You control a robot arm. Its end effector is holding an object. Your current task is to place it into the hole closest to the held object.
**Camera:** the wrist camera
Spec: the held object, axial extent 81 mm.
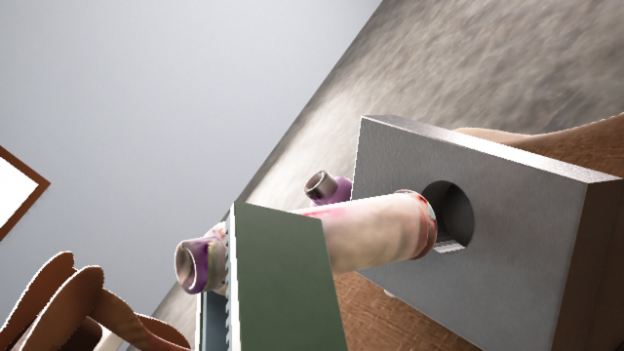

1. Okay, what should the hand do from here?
Shift the object 1.8 mm nearer to the camera. Then push it straight in.

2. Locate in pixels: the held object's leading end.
x=410, y=224

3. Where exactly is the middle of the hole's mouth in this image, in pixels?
x=444, y=217

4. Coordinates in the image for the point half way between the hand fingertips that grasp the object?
x=258, y=253

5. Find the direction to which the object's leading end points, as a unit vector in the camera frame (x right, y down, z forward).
[0.80, -0.07, 0.60]

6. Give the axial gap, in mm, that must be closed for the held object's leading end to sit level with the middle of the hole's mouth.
14.3 mm

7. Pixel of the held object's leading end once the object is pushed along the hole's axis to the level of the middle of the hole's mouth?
x=440, y=219

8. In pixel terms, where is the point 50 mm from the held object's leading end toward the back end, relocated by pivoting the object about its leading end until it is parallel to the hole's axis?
x=282, y=243
